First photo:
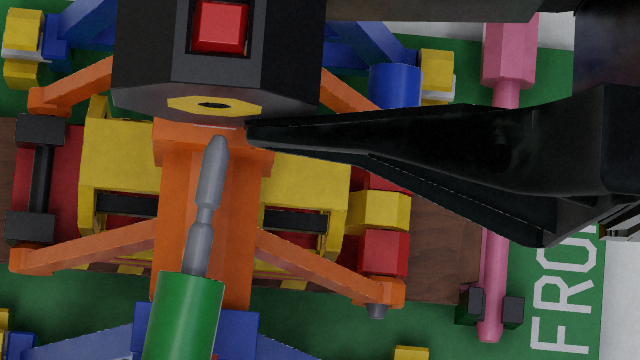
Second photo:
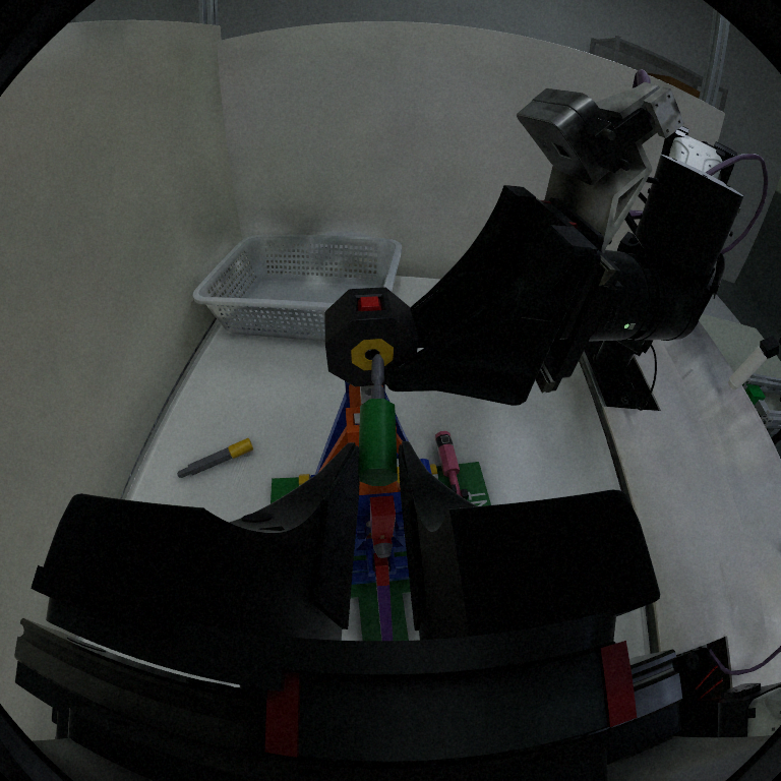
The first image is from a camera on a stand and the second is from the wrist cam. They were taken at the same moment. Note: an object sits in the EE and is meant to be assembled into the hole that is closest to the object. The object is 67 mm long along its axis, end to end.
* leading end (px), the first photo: [220, 135]
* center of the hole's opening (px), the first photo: [214, 106]
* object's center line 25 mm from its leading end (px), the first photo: [199, 241]
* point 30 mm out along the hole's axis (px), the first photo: [205, 232]
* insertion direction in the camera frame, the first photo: [0.07, -0.99, 0.16]
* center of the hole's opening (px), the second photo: [372, 355]
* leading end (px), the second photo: [377, 355]
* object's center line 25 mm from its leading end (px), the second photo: [377, 394]
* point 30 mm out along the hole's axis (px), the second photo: [379, 398]
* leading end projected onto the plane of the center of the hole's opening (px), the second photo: [375, 344]
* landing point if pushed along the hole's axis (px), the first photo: [222, 100]
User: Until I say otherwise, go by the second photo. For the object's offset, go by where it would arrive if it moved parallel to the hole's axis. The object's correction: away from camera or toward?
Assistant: Away from the camera.
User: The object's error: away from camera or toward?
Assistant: Toward the camera.
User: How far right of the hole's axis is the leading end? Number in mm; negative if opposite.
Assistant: 2.7
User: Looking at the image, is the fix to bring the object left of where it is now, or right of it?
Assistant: The fix is to bring it left.
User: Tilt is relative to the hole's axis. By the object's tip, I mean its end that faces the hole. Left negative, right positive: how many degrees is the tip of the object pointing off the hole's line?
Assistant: 7°
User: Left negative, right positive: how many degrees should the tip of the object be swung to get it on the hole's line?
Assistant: -7°
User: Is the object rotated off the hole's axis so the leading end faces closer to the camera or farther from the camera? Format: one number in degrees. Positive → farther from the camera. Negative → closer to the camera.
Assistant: 0
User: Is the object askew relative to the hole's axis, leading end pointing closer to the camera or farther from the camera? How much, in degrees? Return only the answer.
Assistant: 0 degrees
